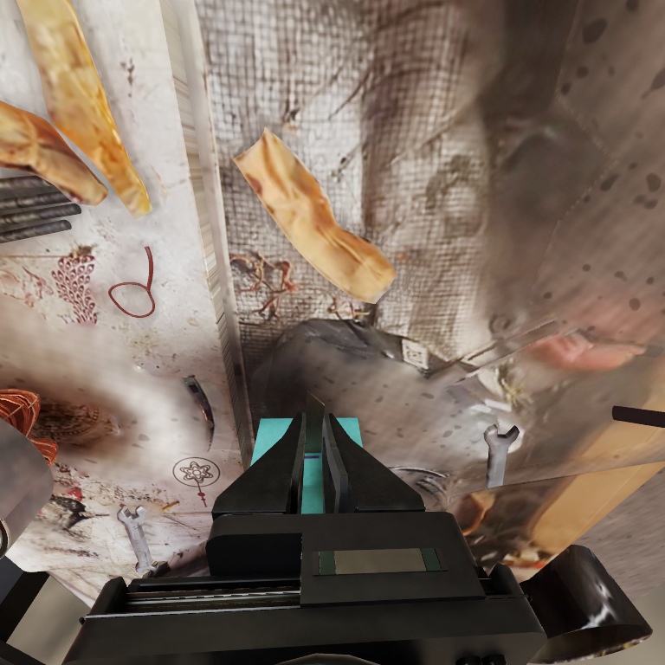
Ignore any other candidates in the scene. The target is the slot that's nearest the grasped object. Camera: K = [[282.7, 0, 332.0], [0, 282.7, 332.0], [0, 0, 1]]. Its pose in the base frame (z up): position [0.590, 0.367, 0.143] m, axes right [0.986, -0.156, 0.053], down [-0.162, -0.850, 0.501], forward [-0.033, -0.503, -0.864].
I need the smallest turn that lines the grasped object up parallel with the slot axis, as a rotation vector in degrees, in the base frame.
[-11, 2, 1]

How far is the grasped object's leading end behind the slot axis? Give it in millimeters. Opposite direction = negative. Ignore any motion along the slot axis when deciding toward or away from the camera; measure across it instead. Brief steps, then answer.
Leading end at (311, 452), slot at (308, 457)
Gap along the axis ≈ 1.2 mm
Pushed straight in, it lands at (311, 453)
Its miss has a component of 3.4 px away from the viewer
Scale that way ≈ 1.35 px/mm
Offset = 3.4 / 1.35 = 2.5 mm
Answer: +2.5

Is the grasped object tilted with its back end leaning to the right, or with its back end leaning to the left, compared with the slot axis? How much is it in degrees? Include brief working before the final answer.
Leading end at (311, 452)
50 mm back along its center line: (313, 408)
If it were straight, that would be at (312, 394)
The difference has a component of 1.6 px to the right
At about 1.83 px/mm, that's 1.6 / 1.83 = 0.9 mm
Its back end leans asin(0.9 / 50) = 1° that way, so its leading end points to the left
Answer: right, 1 deg

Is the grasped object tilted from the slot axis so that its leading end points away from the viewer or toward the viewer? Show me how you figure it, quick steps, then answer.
If it were straight, the grasped object would be seen about 37° from end-on
It's seen about 26° from end-on
Its back end leans 37 - 26 = 11° toward the viewer, so its leading end points away from the viewer
Answer: away

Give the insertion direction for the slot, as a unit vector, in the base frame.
[-0.20, -0.98, 0.00]

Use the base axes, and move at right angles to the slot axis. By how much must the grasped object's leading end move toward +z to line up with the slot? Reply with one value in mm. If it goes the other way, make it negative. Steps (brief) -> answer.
Move to the right ≈ -1.8 mm, along [0.98, -0.20, -0.01]
Move away from the viewer ≈ -2.5 mm, along [-0.01, 0.00, -1.00]
z: -1.8 × -0.01 + -2.5 × -1.0 = 2.5 mm
Answer: +2.5

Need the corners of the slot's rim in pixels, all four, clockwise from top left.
(298, 456), (318, 455), (318, 458), (298, 458)

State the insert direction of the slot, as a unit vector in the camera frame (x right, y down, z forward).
[-0.04, 0.87, 0.50]

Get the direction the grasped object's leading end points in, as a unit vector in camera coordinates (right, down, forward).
[-0.07, 0.75, 0.66]

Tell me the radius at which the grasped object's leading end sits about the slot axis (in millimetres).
3.1 mm
